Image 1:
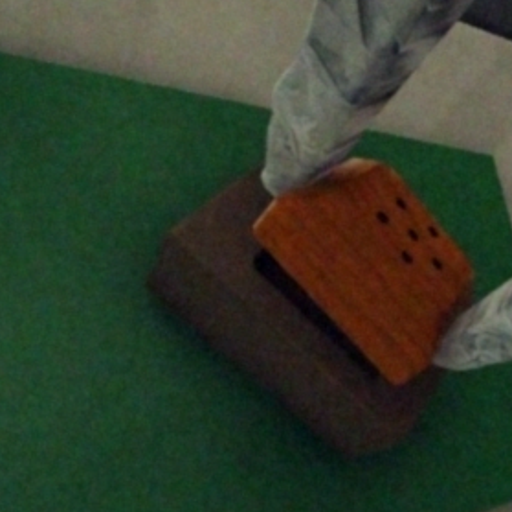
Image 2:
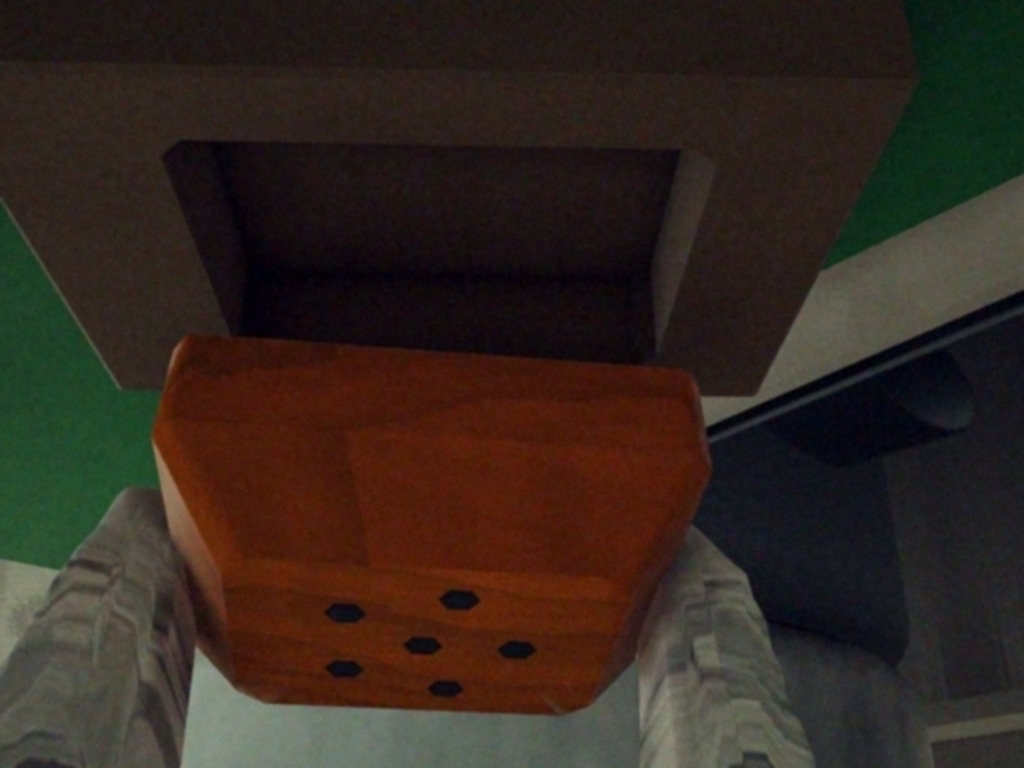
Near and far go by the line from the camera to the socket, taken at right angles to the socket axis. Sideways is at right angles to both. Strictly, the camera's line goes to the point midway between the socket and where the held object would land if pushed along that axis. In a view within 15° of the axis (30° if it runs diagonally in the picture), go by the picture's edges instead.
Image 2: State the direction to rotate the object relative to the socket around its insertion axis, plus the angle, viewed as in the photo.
counterclockwise, 5°
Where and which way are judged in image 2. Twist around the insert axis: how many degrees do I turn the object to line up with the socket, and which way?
5°, counterclockwise
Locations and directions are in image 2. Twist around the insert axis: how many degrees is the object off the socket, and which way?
5°, clockwise
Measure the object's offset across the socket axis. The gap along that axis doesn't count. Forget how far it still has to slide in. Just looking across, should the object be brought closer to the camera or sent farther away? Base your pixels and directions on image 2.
closer
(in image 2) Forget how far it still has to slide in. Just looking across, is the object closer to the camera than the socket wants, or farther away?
farther away
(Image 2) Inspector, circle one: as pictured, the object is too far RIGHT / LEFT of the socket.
Left
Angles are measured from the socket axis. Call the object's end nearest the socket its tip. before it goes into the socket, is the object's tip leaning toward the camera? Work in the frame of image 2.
no
